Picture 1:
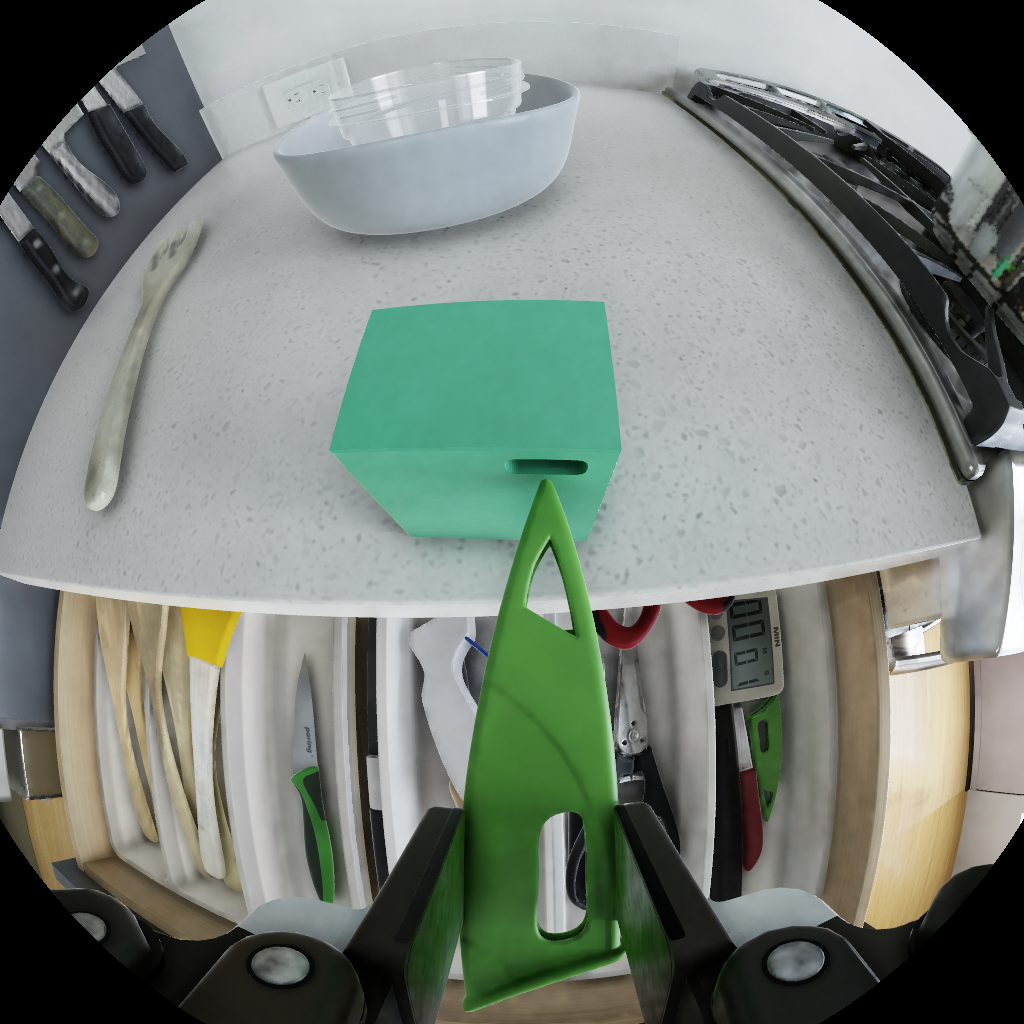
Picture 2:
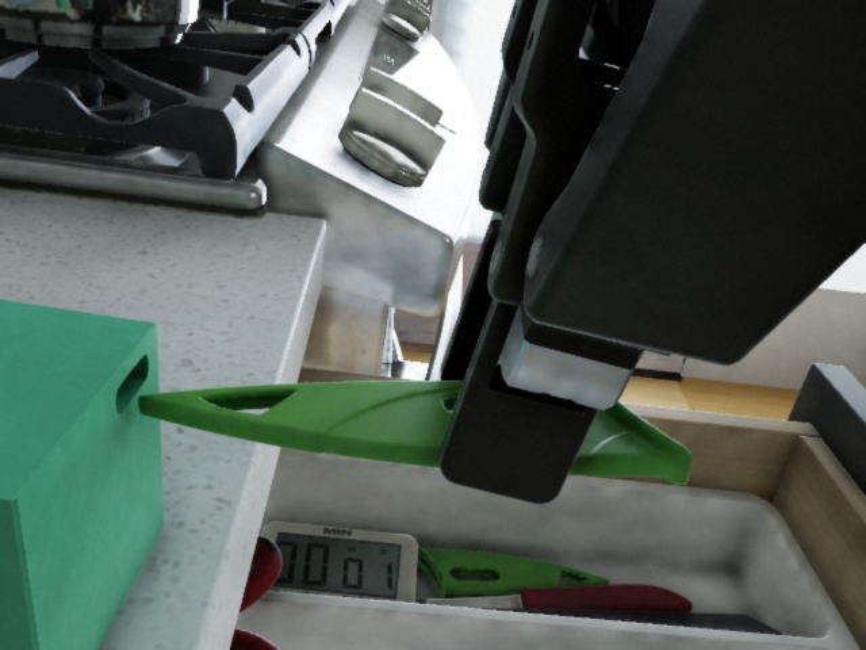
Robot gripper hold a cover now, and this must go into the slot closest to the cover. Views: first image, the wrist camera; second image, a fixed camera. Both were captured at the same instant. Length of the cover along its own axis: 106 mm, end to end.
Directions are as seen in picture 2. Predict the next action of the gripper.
Tilt the cover's back end 5° down in the image and 4° farther from the camera, pivoting on its leading end. Shift the cover 0.0039 m up in the image and 0.0031 m closer to the camera. Then push it straight in.
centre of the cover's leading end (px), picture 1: (546, 484)
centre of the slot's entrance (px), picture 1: (546, 467)
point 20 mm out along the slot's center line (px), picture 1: (544, 572)
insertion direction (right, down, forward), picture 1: [0.04, -0.94, 0.34]
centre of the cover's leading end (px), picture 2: (140, 404)
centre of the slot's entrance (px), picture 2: (132, 383)
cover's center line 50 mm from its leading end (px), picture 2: (390, 421)
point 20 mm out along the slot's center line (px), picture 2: (234, 398)
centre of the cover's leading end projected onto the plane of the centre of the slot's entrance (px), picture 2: (134, 403)
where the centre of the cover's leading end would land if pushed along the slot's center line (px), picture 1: (546, 478)
